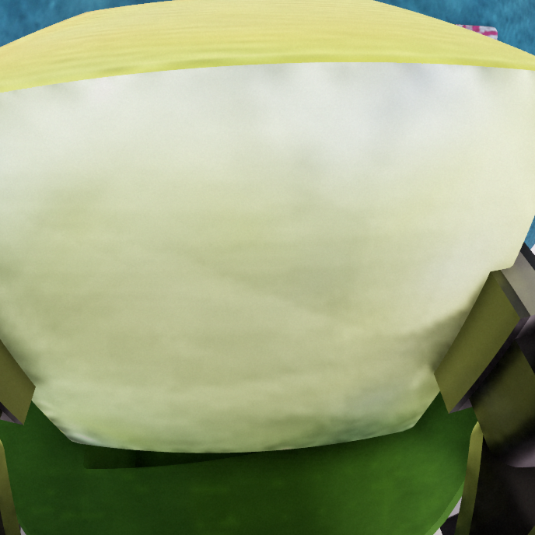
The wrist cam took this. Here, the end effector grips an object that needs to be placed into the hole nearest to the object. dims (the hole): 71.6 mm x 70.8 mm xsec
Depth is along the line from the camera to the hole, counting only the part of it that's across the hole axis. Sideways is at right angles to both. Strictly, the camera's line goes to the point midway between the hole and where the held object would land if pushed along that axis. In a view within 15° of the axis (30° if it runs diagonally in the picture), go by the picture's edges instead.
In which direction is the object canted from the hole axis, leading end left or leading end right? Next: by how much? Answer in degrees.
left, 11 degrees
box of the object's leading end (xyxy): [73, 225, 415, 444]
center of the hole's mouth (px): (208, 340)
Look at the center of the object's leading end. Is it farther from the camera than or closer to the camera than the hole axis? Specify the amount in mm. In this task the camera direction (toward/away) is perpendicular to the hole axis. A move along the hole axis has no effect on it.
closer, 7.2 mm
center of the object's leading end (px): (238, 320)
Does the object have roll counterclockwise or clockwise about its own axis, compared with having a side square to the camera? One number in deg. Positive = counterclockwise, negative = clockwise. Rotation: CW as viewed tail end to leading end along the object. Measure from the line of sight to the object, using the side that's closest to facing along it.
-2
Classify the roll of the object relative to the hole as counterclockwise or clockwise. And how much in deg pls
clockwise, 5 degrees
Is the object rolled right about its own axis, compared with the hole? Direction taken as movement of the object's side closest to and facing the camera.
no
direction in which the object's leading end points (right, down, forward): [0.06, 0.86, 0.50]
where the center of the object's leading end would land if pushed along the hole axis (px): (248, 343)
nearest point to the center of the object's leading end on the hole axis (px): (195, 317)
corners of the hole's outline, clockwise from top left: (109, 278), (301, 229), (374, 421), (83, 468)
